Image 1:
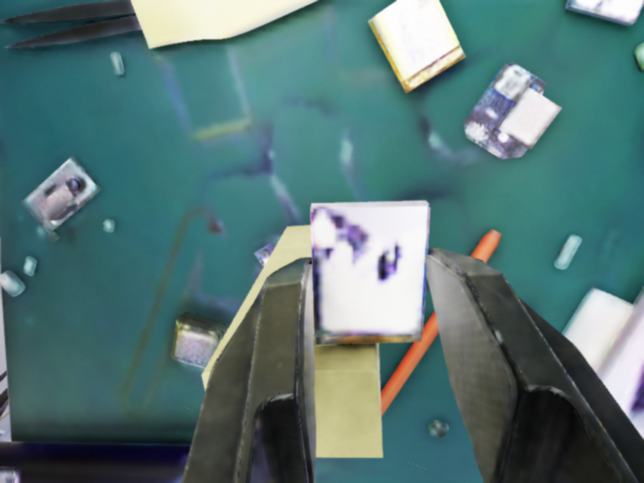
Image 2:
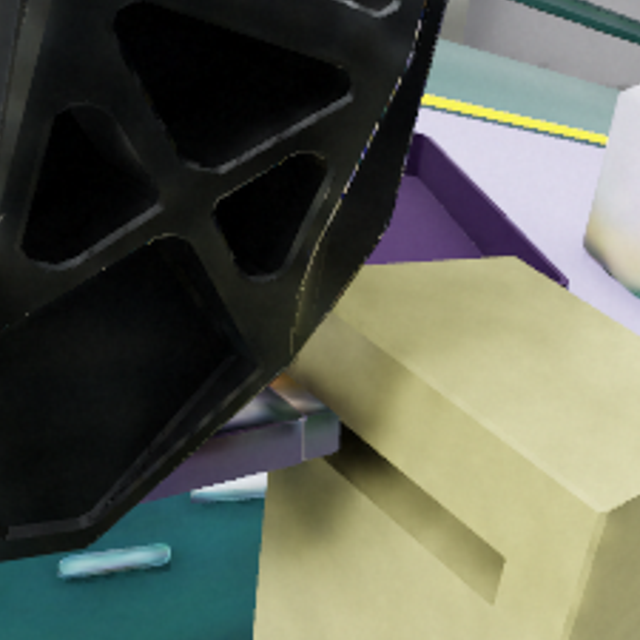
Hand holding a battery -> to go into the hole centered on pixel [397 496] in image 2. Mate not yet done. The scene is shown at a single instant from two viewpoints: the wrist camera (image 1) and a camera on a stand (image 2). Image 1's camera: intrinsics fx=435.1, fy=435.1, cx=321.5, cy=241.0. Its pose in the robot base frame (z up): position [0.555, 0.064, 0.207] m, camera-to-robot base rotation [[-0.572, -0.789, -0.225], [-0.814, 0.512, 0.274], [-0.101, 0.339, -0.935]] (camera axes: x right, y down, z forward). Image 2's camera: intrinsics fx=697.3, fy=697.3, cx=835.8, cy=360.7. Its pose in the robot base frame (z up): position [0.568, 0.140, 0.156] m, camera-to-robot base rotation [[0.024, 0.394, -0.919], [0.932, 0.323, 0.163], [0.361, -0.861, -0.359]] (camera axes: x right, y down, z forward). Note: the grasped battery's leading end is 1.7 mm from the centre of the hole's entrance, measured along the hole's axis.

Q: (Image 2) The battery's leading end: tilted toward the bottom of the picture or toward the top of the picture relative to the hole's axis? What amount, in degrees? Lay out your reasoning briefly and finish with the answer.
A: Leading end at (267,375)
10 mm back along its center line: (131,396)
If it were straight, that would be at (135,398)
The difference has a component of 3.3 px toward the top of the picture
At about 11.56 px/mm, that's 3.3 / 11.56 = 0.3 mm
Its tail end leans asin(0.3 / 10) = 2° that way, so its leading end points toward the bottom of the picture
Final answer: 2° down
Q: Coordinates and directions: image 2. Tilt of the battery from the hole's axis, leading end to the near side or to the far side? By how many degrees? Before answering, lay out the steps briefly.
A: Leading end at (267,375)
10 mm back along its center line: (131,396)
If it were straight, that would be at (135,398)
The difference has a component of 3.4 px to the far side
At about 4.82 px/mm, that's 3.4 / 4.82 = 0.7 mm
Its tail end leans asin(0.7 / 10) = 4° that way, so its leading end points to the near side
Final answer: 4° to the near side
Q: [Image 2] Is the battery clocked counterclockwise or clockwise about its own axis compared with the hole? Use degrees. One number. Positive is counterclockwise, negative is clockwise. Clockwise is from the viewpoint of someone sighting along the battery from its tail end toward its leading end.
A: 7
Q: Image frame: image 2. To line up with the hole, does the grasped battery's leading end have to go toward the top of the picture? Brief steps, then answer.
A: Leading end at (267,375), hole at (397,496)
Gap along the axis ≈ 1.7 mm
Pushed straight in, it lands at (286,372)
Its miss has a component of 147.7 px toward the top of the picture
Scale that way ≈ 10.15 px/mm
Offset = 147.7 / 10.15 = 14.6 mm
Final answer: No
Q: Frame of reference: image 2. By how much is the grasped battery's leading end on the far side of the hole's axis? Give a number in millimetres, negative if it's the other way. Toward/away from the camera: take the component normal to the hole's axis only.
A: 12.4
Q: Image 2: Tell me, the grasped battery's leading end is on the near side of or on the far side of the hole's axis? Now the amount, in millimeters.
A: 12.4 mm to the far side
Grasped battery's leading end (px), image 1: (367,339)
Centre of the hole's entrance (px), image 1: (298,340)
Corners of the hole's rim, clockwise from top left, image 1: (250,335), (352,332), (351,345), (244,347)
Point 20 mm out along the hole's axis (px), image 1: (290,273)
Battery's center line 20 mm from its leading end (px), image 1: (368,268)
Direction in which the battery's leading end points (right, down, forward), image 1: [0.02, 0.95, 0.32]
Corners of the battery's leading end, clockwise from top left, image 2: (205,307), (340,412), (339,454), (207,345)
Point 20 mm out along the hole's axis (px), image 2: (115,596)
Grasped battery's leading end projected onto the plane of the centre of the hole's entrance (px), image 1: (368,345)
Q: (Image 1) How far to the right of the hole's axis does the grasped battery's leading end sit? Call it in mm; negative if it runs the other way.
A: 18.2
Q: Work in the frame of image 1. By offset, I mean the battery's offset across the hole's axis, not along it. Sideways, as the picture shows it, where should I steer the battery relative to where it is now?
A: Further left
